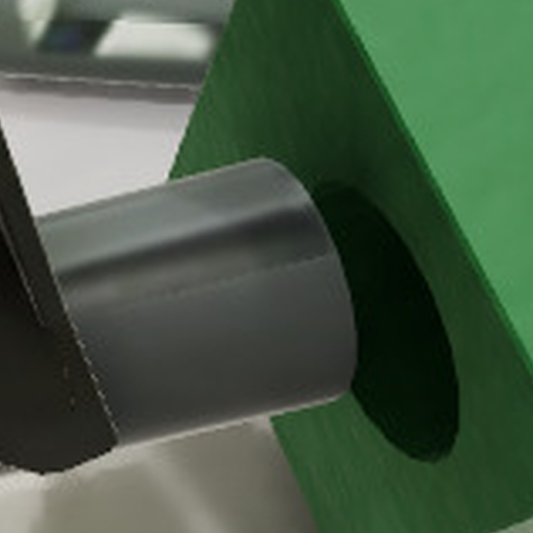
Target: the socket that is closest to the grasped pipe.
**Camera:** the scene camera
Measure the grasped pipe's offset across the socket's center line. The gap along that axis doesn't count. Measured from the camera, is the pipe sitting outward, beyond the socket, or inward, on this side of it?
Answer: Outward

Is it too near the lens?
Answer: No

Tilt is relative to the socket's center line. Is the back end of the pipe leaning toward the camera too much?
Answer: Yes

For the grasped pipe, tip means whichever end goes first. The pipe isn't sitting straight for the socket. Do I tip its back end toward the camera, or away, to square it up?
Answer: Away

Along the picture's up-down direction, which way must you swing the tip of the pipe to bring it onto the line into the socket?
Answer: Upward

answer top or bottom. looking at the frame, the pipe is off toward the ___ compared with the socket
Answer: top

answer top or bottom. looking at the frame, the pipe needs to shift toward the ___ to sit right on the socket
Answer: bottom
